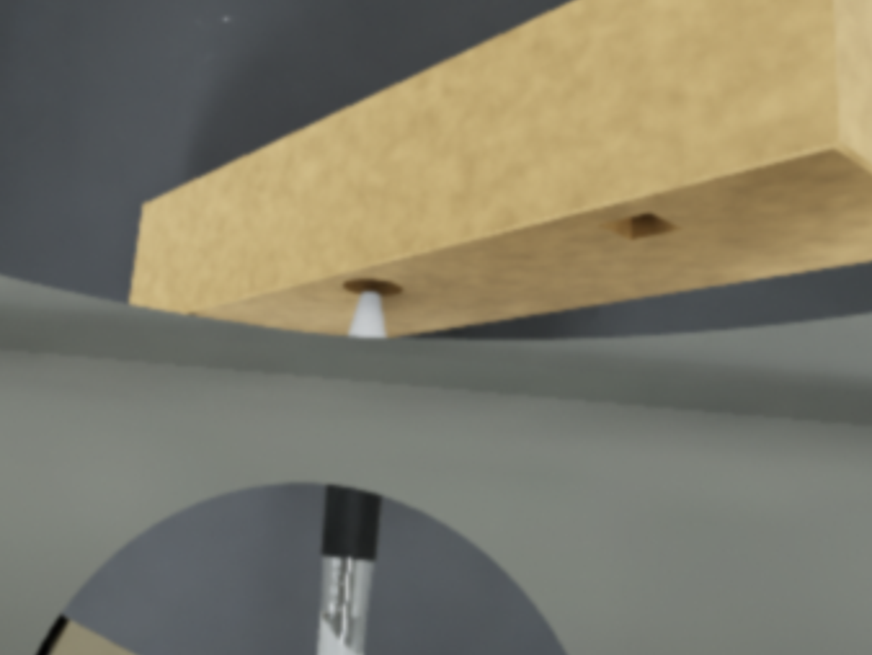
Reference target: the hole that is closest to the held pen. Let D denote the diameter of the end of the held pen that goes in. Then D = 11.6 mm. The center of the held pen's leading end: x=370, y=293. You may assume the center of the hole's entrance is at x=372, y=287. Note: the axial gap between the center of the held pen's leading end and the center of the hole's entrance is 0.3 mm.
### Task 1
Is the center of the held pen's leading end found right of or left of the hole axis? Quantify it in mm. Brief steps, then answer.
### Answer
Leading end at x=370, y=293, hole at x=372, y=287
Gap along the axis ≈ 0.3 mm
Pushed straight in, it lands at x=370, y=292
Its miss has a component of 1.3 px left
Scale that way ≈ 4.91 px/mm
Offset = 1.3 / 4.91 = 0.3 mm
Answer: 0.3 mm left

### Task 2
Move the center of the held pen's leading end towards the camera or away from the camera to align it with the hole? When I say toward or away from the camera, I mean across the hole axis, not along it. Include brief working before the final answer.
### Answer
Leading end at x=370, y=293, hole at x=372, y=287
Gap along the axis ≈ 0.3 mm
Pushed straight in, it lands at x=370, y=292
Its miss has a component of 4.4 px away from the camera
Scale that way ≈ 1.3 px/mm
Offset = 4.4 / 1.3 = 3.4 mm
Answer: towards

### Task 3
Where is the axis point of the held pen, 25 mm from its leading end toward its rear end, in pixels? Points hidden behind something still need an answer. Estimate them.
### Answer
x=360, y=413

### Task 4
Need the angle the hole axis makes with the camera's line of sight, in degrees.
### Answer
74

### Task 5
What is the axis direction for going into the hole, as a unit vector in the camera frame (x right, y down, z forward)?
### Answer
[0.10, -0.97, 0.23]
